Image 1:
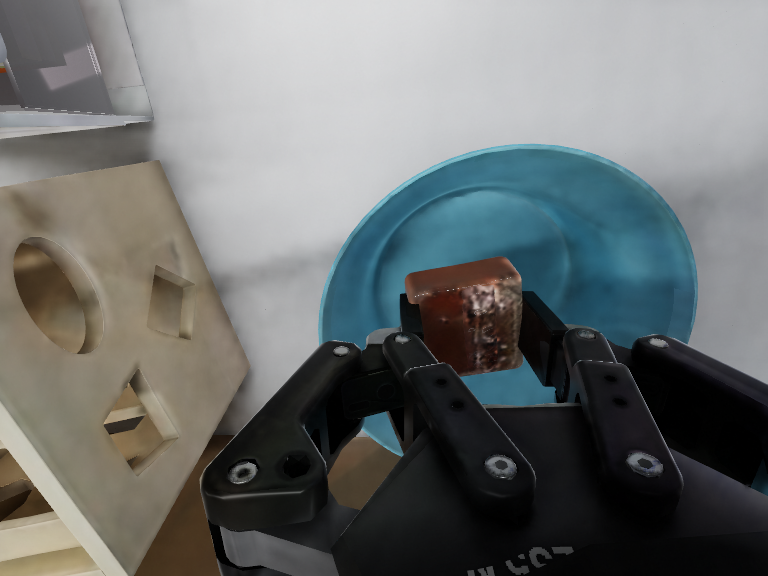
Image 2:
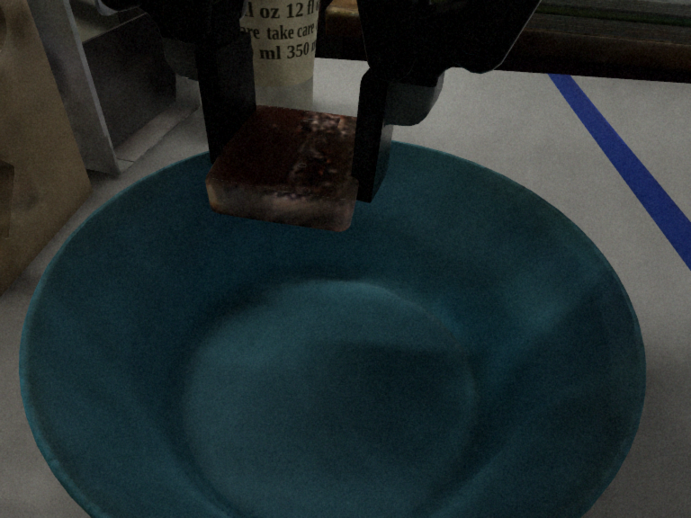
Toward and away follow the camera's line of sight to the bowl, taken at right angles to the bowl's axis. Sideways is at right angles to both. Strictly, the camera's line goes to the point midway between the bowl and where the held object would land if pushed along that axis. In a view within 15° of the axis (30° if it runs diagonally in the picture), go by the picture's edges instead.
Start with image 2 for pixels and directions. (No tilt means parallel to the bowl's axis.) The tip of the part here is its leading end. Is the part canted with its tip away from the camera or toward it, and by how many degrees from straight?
Tip away from the camera, 3°
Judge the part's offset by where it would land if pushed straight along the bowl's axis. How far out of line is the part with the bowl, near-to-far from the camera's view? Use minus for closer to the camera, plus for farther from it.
+27.8 mm
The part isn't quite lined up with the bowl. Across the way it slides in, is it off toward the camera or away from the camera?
away
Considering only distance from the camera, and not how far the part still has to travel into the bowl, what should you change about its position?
Move it closer to the camera
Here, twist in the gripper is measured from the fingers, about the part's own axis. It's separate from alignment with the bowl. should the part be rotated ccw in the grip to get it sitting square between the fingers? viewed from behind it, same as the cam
no
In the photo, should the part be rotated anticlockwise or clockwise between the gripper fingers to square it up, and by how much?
It should be rotated 9° clockwise between the fingers.
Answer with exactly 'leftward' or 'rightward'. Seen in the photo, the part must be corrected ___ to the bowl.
rightward
